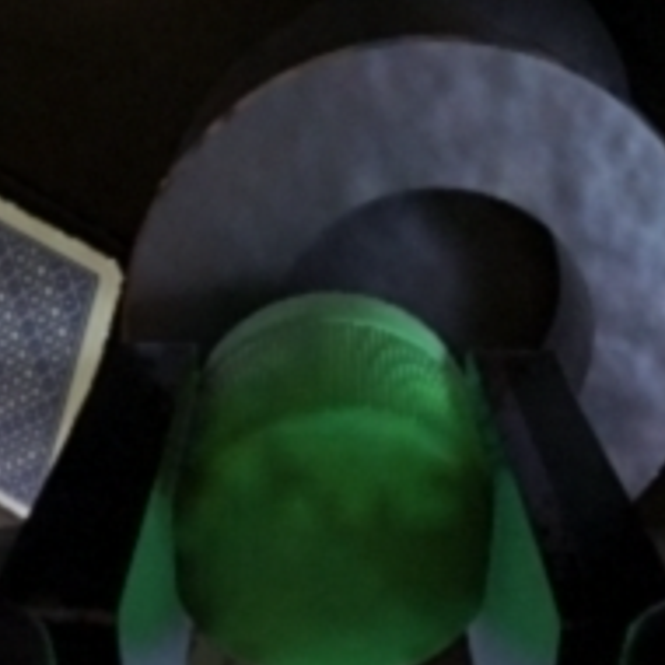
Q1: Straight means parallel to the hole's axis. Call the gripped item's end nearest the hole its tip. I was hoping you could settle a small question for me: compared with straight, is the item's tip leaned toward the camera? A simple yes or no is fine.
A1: No

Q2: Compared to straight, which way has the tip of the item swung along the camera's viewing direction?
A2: Away from the camera

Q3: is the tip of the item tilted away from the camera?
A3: yes

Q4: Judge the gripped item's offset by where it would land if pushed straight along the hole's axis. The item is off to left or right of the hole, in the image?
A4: Left

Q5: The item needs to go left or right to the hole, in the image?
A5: Right

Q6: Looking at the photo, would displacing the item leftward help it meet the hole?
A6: No

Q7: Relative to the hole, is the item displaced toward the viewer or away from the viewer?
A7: Away from the viewer
